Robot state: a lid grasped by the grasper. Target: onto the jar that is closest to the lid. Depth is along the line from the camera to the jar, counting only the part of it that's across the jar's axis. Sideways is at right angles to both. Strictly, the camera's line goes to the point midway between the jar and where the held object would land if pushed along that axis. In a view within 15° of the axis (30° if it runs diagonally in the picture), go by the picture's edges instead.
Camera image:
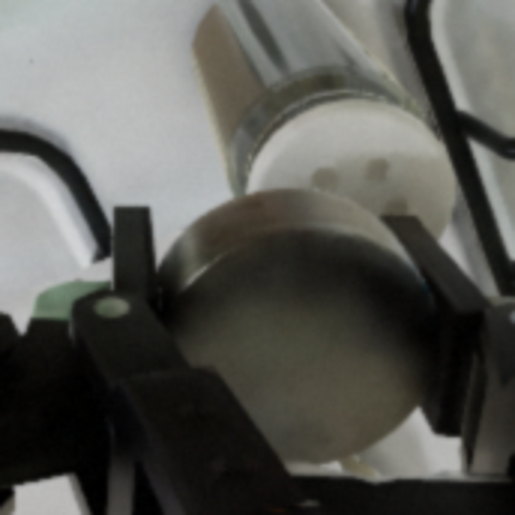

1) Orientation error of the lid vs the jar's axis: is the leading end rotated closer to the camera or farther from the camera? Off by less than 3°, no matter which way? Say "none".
none
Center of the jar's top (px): (353,205)
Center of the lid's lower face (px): (280,304)
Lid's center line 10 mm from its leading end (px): (292,340)
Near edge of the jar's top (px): (317,119)
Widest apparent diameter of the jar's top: 209 px
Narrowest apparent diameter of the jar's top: 177 px
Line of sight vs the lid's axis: 35°
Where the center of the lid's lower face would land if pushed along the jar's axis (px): (254,228)
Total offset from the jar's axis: 19 mm
